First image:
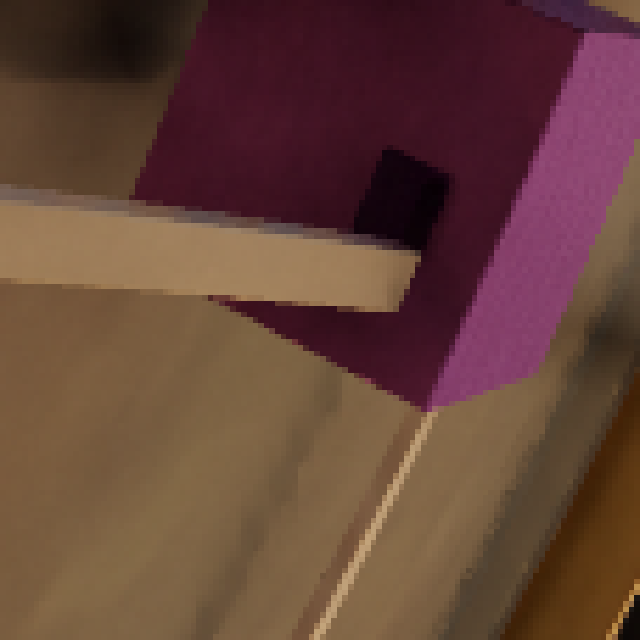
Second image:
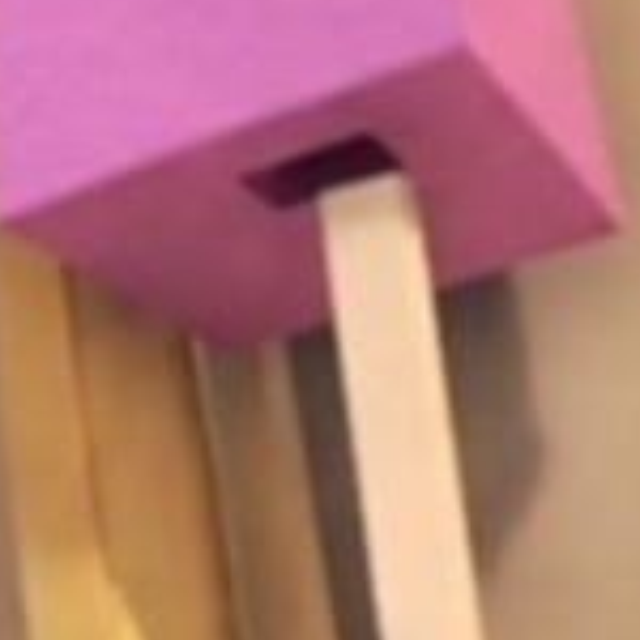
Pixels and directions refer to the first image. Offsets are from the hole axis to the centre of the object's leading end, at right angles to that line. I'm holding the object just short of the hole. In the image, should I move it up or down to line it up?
up
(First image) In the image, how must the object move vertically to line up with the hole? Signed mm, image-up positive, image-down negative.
+5.5 mm
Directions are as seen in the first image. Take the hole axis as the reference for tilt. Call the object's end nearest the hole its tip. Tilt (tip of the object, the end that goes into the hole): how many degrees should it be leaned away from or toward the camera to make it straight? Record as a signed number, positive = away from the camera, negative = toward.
4°
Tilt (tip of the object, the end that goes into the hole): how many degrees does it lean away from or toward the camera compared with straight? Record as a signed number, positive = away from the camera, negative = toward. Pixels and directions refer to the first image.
-4°
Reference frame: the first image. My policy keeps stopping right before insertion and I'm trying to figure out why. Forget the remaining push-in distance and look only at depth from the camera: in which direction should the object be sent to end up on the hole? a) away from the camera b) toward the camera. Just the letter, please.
a
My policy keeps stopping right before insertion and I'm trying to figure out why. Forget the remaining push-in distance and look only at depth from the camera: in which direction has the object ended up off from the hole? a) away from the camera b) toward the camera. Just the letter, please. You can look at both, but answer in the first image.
b
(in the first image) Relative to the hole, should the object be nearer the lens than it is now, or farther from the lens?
Farther
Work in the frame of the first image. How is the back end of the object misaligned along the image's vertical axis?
Tilted up
